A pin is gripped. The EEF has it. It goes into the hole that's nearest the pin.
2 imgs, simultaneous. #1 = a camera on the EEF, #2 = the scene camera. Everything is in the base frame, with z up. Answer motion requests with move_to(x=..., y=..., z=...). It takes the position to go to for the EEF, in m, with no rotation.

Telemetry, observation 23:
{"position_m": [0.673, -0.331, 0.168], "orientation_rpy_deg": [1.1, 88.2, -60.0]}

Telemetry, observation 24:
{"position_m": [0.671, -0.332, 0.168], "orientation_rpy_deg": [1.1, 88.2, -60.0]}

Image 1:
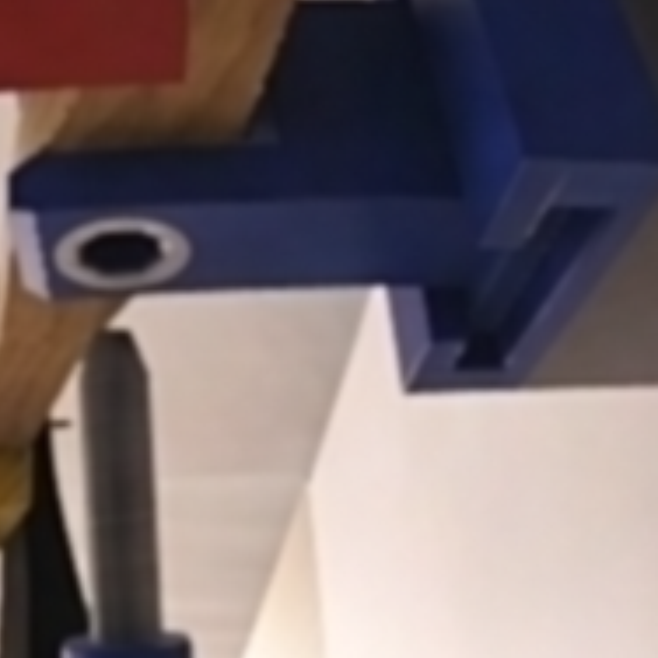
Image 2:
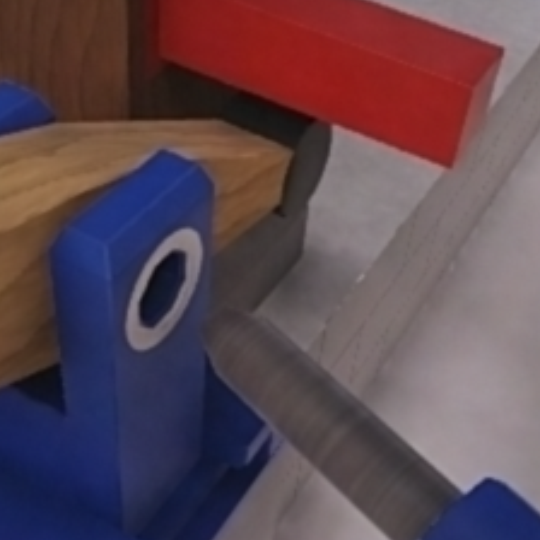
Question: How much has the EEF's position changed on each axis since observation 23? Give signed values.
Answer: [-0.002, -0.001, 0.000]

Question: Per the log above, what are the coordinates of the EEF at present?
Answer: [0.671, -0.332, 0.168]
